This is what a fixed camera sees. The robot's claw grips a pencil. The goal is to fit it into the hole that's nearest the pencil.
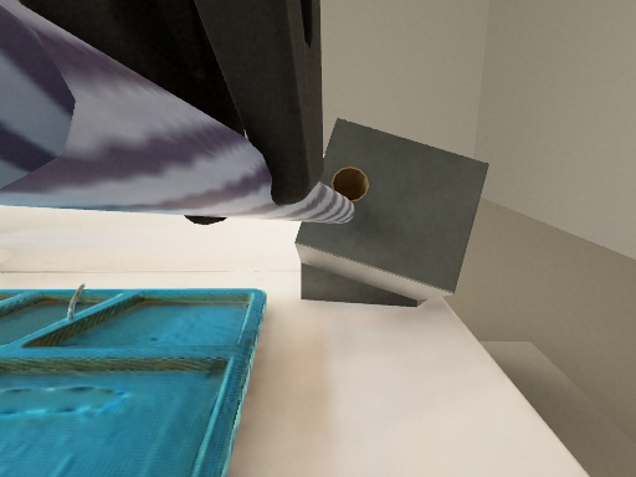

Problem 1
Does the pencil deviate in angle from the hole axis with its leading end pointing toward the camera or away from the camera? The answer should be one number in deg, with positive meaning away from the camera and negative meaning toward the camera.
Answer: 14
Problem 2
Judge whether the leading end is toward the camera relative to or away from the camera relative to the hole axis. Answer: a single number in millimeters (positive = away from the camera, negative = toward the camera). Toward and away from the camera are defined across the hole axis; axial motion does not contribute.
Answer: -8.9
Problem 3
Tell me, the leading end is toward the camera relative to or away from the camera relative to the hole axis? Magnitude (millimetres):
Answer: toward, 8.9 mm
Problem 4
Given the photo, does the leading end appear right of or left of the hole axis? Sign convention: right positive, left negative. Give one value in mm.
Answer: -0.8
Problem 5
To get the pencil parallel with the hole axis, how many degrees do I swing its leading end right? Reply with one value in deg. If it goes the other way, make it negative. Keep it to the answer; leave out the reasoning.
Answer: -7
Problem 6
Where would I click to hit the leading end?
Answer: (341, 210)
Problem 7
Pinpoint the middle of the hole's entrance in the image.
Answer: (350, 184)
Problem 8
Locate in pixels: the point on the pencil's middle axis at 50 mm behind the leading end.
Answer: (304, 199)
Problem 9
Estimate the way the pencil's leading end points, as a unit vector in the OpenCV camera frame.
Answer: [0.18, -0.03, 0.98]
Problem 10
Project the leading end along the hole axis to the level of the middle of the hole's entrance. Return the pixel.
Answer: (341, 212)
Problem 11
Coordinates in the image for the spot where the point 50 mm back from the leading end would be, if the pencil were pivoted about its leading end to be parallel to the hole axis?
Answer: (356, 136)
